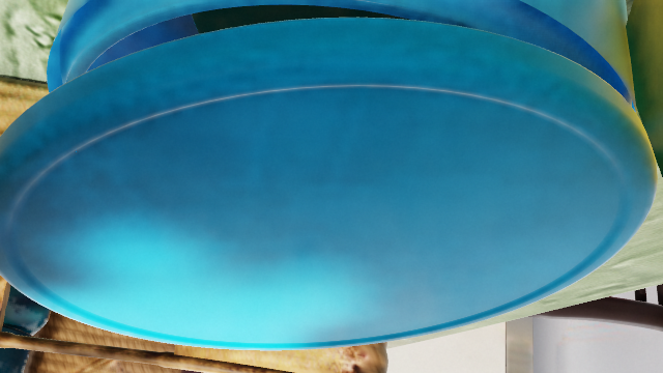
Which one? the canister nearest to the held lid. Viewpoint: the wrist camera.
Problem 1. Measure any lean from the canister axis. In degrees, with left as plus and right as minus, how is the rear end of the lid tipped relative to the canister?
-10°
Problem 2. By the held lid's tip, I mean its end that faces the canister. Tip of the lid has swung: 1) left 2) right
1
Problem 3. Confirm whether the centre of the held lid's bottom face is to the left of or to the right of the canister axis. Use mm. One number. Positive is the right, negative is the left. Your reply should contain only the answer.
-0.6
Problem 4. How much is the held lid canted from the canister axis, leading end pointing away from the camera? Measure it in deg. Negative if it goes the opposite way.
+5
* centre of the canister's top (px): (333, 174)
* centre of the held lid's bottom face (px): (321, 235)
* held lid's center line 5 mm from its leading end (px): (323, 263)
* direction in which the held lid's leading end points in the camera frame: [-0.07, -0.87, 0.49]
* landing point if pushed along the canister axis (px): (330, 172)
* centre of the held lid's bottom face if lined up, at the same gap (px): (325, 237)
